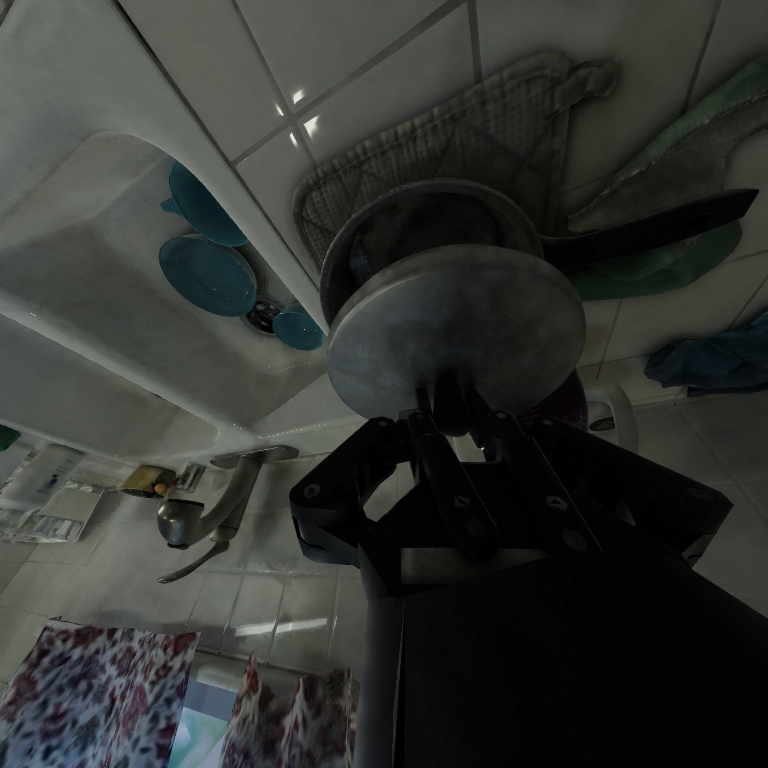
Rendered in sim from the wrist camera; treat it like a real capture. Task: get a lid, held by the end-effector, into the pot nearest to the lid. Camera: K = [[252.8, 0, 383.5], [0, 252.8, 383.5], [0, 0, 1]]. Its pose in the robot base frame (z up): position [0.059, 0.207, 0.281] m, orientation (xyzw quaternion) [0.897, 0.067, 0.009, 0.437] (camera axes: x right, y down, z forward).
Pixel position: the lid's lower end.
(442, 354)
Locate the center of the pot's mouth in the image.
(427, 310)
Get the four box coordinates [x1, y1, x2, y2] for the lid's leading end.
[336, 244, 562, 409]
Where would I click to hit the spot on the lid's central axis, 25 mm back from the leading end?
(446, 381)
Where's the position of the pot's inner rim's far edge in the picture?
(436, 373)
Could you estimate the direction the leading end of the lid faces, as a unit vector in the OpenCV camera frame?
[0.02, -0.79, 0.61]
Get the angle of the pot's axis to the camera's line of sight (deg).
36°
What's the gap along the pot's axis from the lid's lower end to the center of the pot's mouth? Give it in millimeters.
40.1 mm
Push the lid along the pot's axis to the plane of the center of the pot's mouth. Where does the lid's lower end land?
(437, 318)
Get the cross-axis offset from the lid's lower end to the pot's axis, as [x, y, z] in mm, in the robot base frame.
[-9.7, 6.6, 0.0]
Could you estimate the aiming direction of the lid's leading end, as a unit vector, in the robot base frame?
[-0.02, 0.00, -1.00]
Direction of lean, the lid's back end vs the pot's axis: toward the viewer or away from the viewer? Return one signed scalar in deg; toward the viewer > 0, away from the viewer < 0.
-1
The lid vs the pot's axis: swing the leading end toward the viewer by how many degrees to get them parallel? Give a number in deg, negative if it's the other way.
-1
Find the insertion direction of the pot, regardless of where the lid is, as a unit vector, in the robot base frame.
[0.00, 0.00, -1.00]
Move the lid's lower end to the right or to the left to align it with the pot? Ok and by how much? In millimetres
Left, 6.6 mm
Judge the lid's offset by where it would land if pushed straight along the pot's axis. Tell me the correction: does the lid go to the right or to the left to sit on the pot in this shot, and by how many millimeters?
To the left, 6.6 millimeters
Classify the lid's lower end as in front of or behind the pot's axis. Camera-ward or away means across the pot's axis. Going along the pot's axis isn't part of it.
Behind
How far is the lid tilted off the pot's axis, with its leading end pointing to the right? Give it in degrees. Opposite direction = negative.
-1
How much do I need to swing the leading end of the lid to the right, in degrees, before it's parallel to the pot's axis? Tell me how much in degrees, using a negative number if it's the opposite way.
1
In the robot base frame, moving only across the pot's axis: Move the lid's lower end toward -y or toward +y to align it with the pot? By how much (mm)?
+y, 6.6 mm
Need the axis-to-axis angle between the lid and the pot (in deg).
1°
